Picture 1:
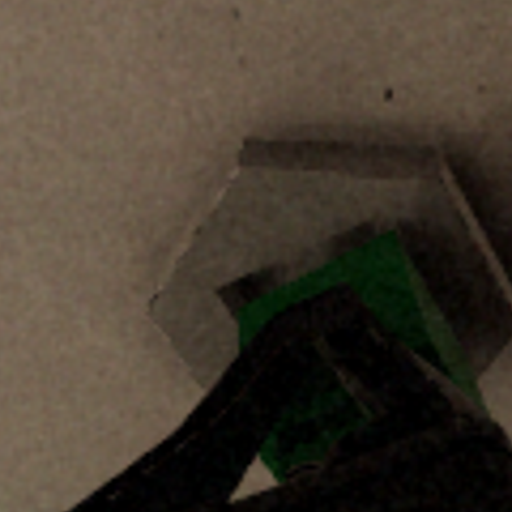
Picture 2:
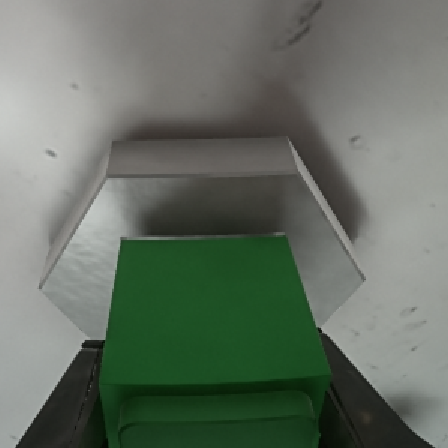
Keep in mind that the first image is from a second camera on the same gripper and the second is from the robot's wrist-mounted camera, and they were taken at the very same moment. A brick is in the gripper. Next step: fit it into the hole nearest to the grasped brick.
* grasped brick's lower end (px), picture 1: (354, 334)
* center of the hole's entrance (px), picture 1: (333, 322)
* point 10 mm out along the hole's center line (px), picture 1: (332, 352)
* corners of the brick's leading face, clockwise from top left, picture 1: (236, 308), (392, 228), (467, 357), (320, 430)
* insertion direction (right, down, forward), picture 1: [-0.07, -0.35, 0.93]
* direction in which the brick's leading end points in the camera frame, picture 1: [-0.19, -0.30, 0.93]
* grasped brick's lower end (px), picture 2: (204, 302)
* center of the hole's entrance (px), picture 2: (203, 292)
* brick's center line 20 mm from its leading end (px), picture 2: (209, 370)
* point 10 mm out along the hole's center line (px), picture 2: (204, 326)
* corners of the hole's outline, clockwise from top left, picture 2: (120, 236), (285, 232), (274, 337), (132, 340)
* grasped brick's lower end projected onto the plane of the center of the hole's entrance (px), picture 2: (203, 278)
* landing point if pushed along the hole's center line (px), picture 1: (355, 313)
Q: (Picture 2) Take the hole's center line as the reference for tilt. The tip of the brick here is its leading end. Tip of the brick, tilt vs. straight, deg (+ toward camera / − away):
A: -7°
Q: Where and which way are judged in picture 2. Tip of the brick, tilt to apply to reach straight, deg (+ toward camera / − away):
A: 7°
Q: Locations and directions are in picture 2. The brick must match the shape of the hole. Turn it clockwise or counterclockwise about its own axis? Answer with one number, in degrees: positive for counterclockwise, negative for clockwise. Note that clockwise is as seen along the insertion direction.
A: 0
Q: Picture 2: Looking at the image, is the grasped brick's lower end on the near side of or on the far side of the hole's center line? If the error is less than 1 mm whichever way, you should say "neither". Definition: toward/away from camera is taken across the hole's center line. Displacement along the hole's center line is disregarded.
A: near side
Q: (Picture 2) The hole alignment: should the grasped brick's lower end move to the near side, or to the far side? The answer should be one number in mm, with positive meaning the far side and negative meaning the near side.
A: +4.6
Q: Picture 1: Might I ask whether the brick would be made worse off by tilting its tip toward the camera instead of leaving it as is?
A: No
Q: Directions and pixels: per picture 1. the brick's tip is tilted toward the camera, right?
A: no
